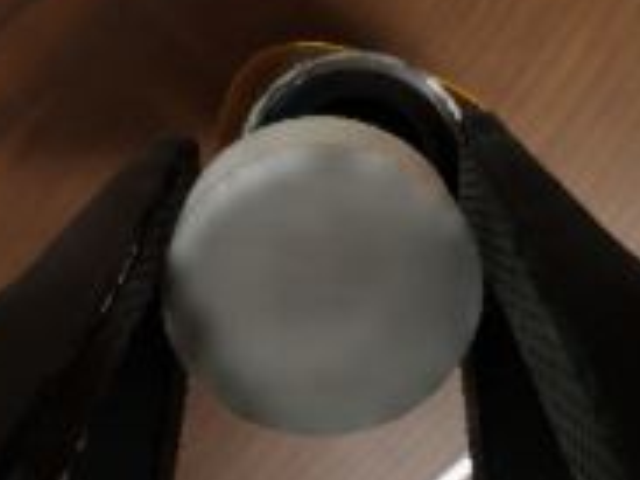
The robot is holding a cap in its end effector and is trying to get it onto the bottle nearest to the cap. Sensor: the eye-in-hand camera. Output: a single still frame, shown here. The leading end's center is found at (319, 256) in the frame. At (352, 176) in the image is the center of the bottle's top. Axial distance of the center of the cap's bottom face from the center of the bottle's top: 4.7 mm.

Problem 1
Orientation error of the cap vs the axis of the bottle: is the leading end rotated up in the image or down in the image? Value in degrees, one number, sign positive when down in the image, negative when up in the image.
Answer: -9

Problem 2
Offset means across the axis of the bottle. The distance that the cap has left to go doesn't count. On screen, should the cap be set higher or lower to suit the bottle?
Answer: higher

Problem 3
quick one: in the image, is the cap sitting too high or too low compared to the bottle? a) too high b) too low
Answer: b

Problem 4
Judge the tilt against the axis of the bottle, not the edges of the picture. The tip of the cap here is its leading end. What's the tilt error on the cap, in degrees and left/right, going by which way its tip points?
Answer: 6° left

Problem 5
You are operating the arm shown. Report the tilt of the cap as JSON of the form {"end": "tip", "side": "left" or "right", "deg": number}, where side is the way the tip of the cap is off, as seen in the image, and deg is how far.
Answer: {"end": "tip", "side": "left", "deg": 6}
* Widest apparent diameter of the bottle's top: 223 px
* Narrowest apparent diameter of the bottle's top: 216 px
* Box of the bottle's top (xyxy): [242, 67, 462, 284]
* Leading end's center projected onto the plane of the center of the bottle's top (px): (321, 249)
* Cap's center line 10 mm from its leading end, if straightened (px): (311, 273)
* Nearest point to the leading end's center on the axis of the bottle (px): (350, 179)
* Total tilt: 11°
